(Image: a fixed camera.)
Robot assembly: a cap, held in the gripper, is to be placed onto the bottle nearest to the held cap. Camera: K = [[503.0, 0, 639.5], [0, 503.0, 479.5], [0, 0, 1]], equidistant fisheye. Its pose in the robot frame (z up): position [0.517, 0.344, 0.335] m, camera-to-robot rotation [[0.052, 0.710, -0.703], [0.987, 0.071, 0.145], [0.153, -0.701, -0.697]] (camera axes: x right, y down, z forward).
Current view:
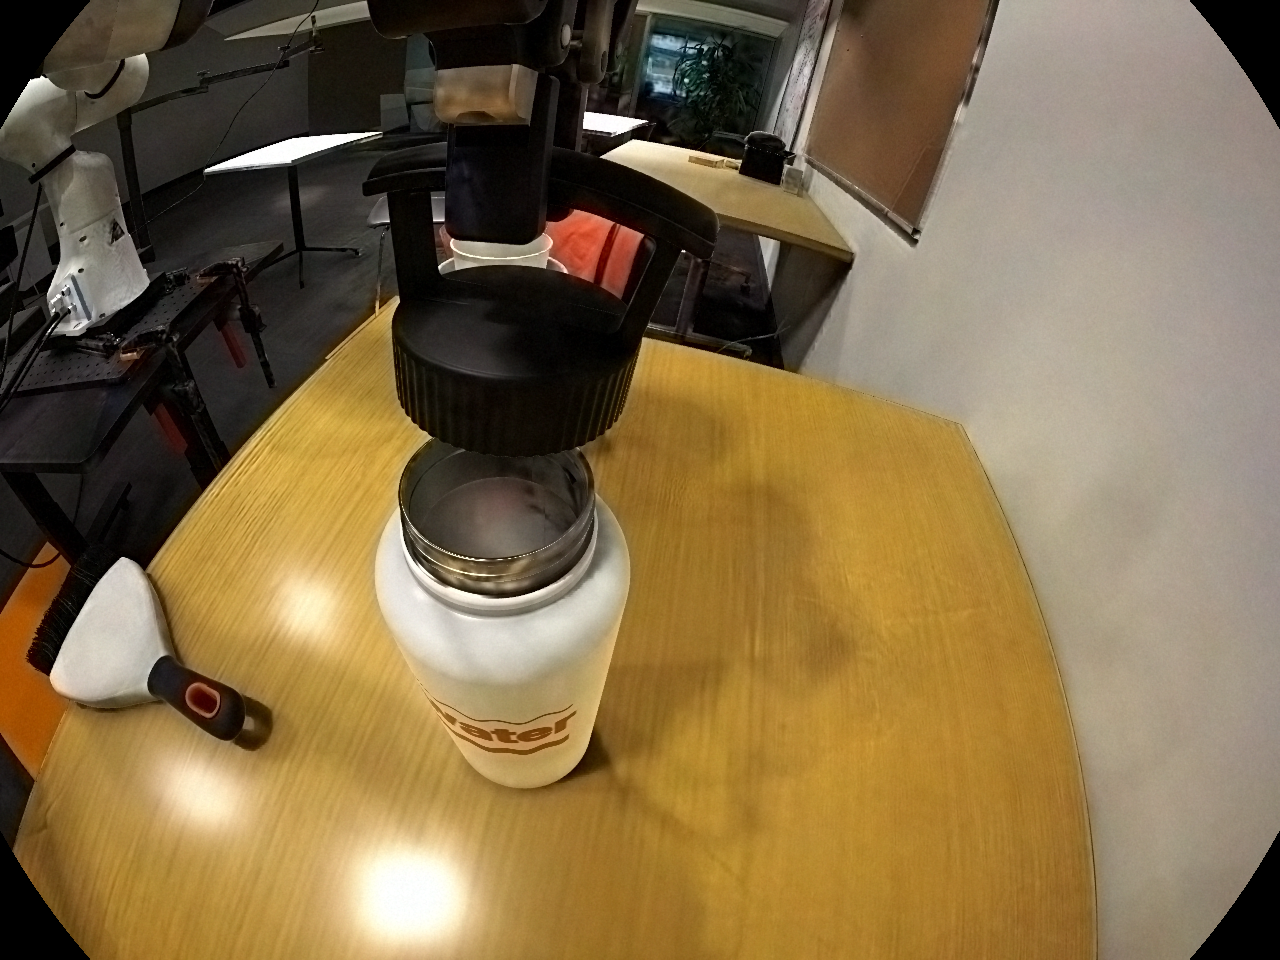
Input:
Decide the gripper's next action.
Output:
Tilt the cap's top 3.9° to the left, pivoting on its lower end. Shift the cap 0.6 cm to the left and 2.0 cm nearer to the camera. Then push it straight on.
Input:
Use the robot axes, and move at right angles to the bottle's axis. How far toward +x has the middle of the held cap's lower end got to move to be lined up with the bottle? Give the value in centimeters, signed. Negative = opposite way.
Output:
+2.1
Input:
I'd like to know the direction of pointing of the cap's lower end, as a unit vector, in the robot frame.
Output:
[0.00, -0.07, -1.00]
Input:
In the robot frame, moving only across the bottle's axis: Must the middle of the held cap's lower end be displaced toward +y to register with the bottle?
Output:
no
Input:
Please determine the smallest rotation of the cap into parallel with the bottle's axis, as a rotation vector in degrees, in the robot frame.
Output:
[4, 0, 0]
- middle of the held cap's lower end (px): x=512, y=380
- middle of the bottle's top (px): x=495, y=479
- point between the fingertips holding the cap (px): x=512, y=225
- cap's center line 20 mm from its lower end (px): x=517, y=320
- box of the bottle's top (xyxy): [397, 417, 594, 563]
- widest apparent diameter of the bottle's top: 198 px
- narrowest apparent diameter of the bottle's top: 146 px
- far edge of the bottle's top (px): x=494, y=416
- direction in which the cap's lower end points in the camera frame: [-0.22, 0.69, 0.68]
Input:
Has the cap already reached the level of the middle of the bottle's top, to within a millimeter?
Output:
no
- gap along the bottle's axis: 2.1 cm
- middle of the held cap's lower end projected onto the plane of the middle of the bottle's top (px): x=512, y=433
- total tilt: 4.0°
